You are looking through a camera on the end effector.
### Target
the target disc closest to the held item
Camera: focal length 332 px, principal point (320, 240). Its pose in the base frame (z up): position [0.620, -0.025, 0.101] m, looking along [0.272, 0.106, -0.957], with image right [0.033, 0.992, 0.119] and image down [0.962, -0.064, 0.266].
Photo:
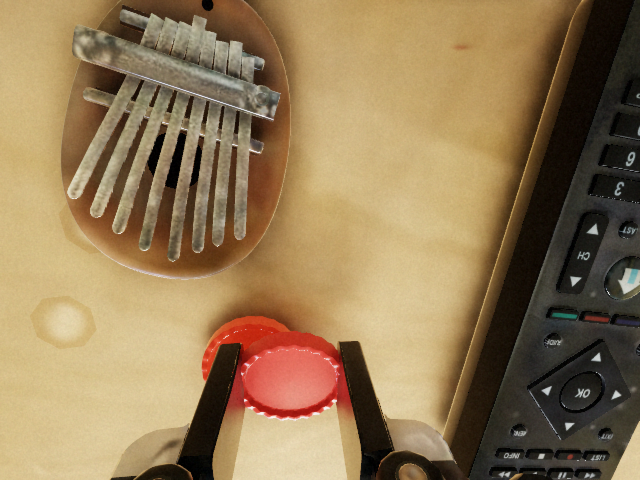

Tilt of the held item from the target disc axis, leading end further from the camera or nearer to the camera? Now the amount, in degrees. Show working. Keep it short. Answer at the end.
Leading end at (291, 369)
10 mm back along its center line: (290, 398)
If it were straight, that would be at (292, 392)
The difference has a component of 6.8 px further from the camera
At about 3.05 px/mm, that's 6.8 / 3.05 = 2.2 mm
Its rear end leans asin(2.2 / 10) = 13° that way, so its leading end points nearer to the camera
So: Nearer, 13°
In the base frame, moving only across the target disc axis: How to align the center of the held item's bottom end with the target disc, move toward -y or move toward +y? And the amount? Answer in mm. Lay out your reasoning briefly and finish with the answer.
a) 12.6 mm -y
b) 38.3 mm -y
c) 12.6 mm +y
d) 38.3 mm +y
Move to the right ≈ -12.2 mm, along [0.10, 0.99, 0.00]
Move further from the camera ≈ 4.9 mm, along [0.99, -0.10, 0.00]
y: -12.2 × 0.99 + 4.9 × -0.1 = -12.6 mm
So: a
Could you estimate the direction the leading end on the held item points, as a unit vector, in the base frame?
[-0.22, 0.07, -0.97]
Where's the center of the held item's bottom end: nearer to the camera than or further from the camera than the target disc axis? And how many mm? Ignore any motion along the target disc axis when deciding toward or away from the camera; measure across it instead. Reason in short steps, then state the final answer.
Leading end at (291, 369), target disc at (251, 368)
Gap along the axis ≈ 7.4 mm
Pushed straight on, it lands at (290, 354)
Its miss has a component of 13.2 px nearer to the camera
Scale that way ≈ 2.68 px/mm
Offset = 13.2 / 2.68 = 4.9 mm
So: Nearer, 4.9 mm
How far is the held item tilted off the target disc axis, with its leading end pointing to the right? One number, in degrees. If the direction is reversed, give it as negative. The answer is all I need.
3
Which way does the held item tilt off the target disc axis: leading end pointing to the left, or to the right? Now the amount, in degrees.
Right, 3°
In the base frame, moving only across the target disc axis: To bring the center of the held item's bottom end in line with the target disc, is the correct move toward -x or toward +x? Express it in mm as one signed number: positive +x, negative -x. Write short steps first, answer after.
Move to the right ≈ -12.2 mm, along [0.10, 0.99, 0.00]
Move further from the camera ≈ 4.9 mm, along [0.99, -0.10, 0.00]
x: -12.2 × 0.1 + 4.9 × 0.99 = 3.6 mm
So: 3.6
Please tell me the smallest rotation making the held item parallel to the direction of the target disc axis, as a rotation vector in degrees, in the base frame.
[-4, -12, 0]
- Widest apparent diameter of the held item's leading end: 105 px
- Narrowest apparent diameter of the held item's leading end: 73 px
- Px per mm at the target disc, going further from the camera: 2.7
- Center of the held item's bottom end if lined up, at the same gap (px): (250, 384)
